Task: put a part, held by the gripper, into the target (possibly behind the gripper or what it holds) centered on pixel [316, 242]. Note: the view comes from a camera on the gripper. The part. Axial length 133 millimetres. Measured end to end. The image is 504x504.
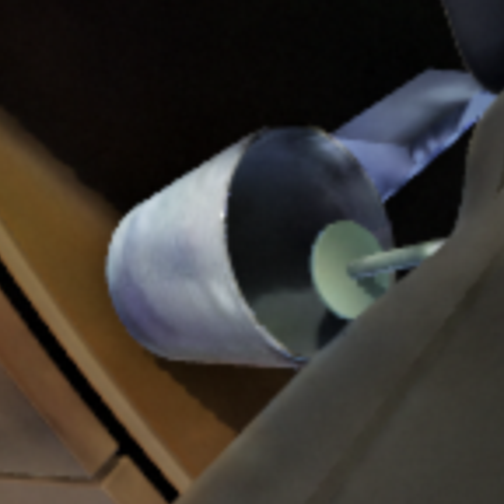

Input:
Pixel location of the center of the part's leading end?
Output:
(348, 270)
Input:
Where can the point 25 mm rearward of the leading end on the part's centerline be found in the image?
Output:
(415, 255)
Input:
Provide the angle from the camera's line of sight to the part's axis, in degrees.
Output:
42°
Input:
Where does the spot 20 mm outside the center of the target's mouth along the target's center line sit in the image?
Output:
(371, 228)
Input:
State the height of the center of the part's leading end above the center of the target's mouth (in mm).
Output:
10 mm
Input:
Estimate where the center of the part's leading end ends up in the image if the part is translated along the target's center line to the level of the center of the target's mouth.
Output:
(321, 276)
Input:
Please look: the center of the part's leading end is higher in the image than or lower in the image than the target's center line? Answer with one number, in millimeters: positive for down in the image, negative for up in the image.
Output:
9
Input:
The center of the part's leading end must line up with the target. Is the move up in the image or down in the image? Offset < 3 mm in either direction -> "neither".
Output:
Up
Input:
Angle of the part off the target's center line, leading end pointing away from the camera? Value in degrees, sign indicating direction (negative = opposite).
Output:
6
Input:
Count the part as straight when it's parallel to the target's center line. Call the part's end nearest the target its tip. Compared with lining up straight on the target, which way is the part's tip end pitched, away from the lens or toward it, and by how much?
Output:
Away from the lens, 6°
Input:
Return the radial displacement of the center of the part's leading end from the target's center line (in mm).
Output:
9 mm
